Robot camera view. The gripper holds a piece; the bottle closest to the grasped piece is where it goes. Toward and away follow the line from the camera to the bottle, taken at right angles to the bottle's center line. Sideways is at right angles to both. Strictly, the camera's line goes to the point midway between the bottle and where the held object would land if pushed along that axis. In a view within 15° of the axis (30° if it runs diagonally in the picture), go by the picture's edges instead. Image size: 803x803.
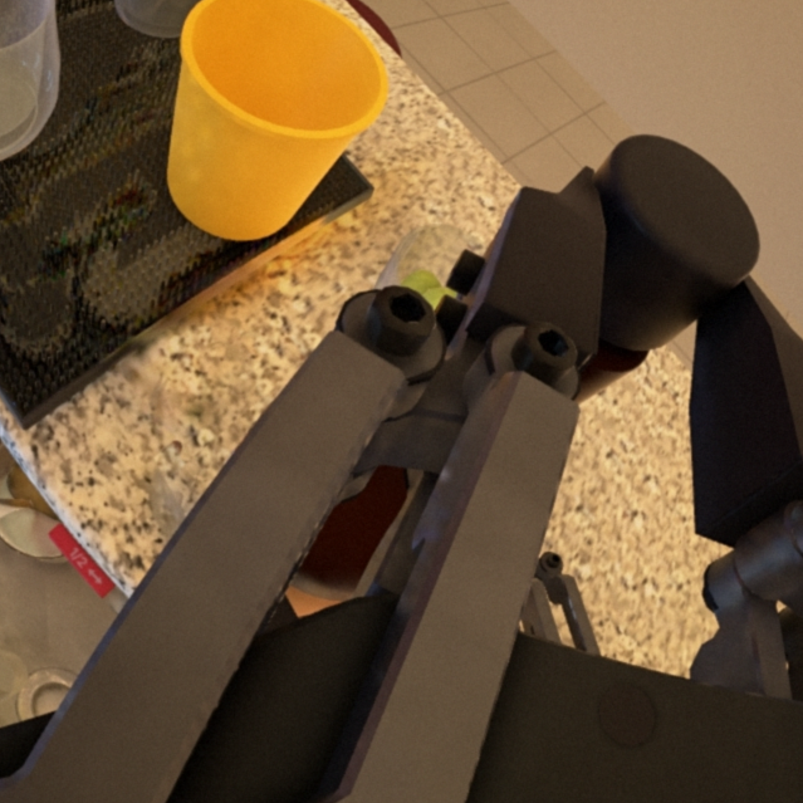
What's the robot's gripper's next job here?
Swing the piece's back end 7° toward the bottom of the picture and 6° to the far side, pivoting on its leading end. Shift the piece 1.6 mm toward the bottom of the picture and 4.4 mm to the near side. Then slide it straight on.
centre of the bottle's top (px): (600, 302)
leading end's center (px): (617, 278)
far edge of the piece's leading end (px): (655, 249)
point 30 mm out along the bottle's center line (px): (719, 212)
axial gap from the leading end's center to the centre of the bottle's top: 3.2 mm
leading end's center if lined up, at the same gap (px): (611, 293)
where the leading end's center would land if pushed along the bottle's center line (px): (606, 287)
